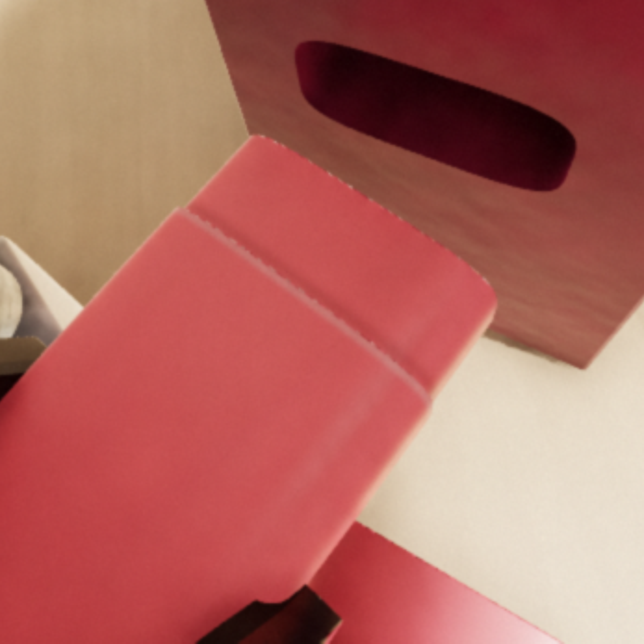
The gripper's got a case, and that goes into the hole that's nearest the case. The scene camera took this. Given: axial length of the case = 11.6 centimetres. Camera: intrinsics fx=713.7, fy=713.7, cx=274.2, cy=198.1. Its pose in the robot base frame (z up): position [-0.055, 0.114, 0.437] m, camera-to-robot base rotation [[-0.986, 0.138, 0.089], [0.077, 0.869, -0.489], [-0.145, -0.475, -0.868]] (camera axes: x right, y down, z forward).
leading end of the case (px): (365, 226)
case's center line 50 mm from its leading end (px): (107, 537)
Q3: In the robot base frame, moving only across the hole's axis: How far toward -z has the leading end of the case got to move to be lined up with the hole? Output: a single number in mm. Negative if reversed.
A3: 0.1
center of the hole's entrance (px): (424, 116)
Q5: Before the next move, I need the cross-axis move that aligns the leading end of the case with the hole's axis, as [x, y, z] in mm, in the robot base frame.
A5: [0.0, 0.0, -0.1]
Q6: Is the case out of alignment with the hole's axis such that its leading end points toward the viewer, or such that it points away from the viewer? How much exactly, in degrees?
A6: toward, 3 degrees
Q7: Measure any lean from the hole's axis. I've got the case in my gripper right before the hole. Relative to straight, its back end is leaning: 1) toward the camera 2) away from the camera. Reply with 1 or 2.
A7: 2
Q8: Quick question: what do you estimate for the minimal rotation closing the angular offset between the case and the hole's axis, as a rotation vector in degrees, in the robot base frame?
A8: [1, 0, 11]
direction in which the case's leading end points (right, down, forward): [0.64, -0.72, 0.27]
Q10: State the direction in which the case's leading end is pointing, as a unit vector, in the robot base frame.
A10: [-0.70, -0.71, 0.01]
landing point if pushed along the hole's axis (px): (424, 116)
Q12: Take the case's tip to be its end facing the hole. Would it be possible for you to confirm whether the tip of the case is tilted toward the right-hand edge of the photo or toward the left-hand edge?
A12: It is tilted toward the right-hand edge.
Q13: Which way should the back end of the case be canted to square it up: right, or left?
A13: It should be canted right.
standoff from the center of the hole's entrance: 19.7 mm
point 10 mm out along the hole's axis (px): (395, 170)
